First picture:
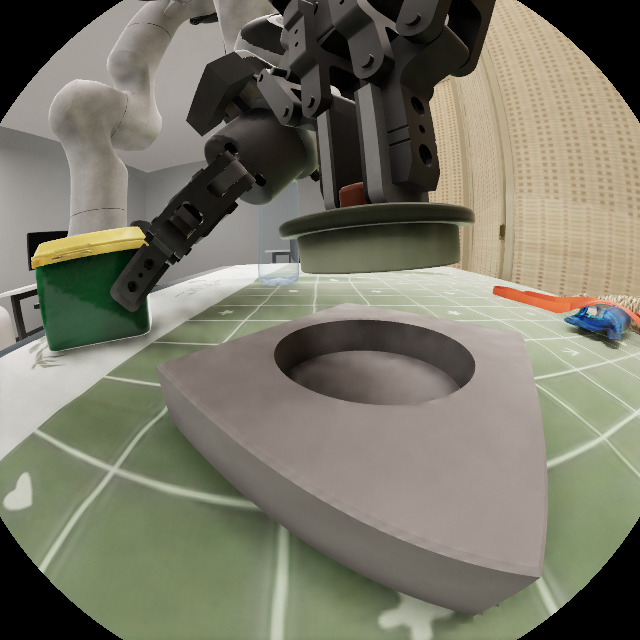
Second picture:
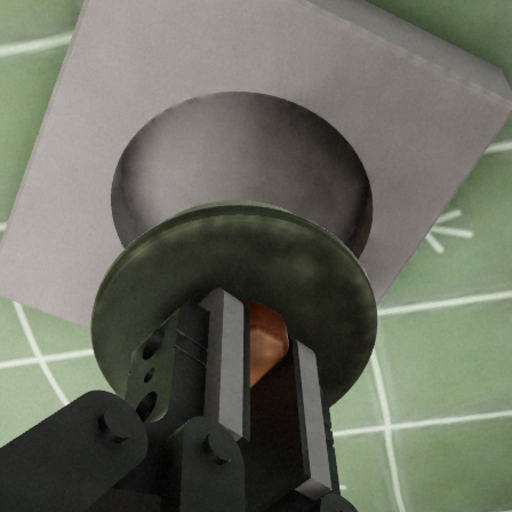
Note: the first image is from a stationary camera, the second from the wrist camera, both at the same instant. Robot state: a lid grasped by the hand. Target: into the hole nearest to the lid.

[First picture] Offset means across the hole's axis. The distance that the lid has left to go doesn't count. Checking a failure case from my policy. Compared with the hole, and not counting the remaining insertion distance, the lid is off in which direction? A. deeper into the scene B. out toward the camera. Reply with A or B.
A
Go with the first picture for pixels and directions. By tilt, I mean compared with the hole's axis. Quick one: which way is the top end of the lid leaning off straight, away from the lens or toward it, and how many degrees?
Toward the lens, 1.8°
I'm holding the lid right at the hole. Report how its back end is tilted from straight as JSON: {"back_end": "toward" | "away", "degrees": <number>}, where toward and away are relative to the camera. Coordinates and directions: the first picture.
{"back_end": "toward", "degrees": 1.8}
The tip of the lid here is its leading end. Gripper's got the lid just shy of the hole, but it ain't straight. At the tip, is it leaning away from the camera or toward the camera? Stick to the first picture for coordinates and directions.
Away
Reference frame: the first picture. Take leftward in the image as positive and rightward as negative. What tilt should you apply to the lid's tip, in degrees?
6.4°
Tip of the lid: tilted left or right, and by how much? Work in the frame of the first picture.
Right by 6.4°
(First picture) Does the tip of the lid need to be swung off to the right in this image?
No.
